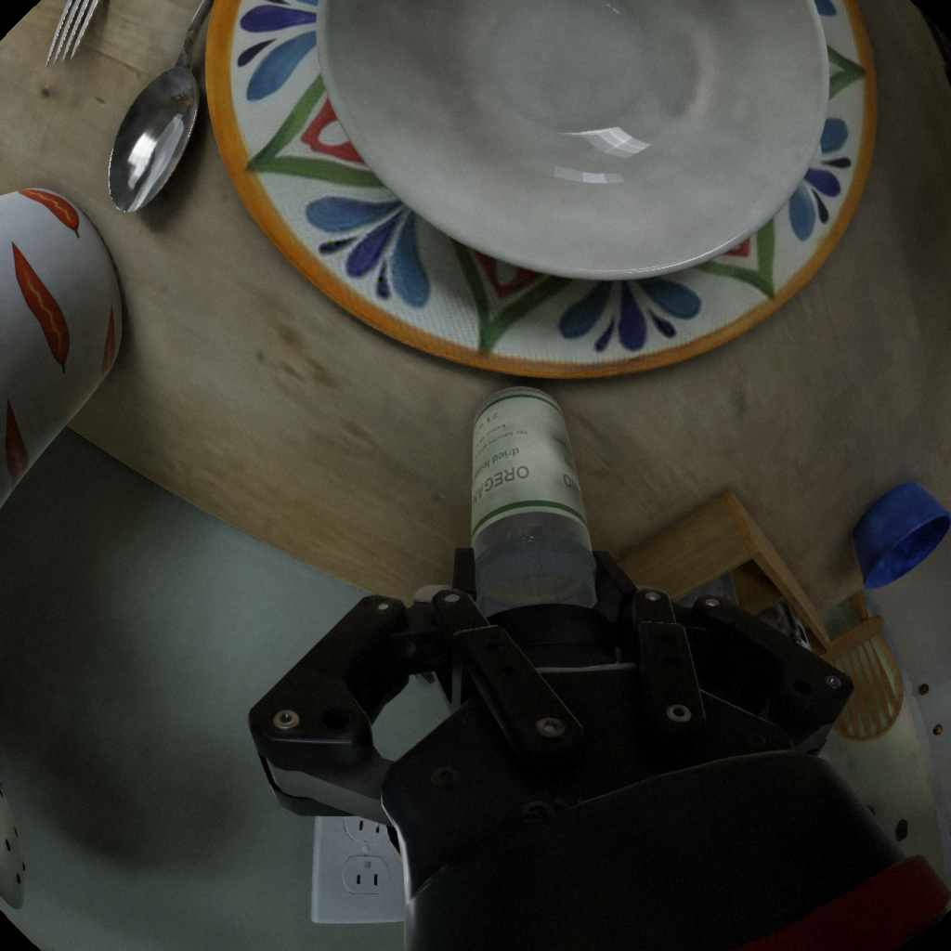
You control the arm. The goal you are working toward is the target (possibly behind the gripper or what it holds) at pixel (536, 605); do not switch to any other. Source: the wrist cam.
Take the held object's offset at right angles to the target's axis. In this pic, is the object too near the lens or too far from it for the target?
Too far

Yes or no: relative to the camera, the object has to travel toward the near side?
Yes

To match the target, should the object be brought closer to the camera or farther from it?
Closer
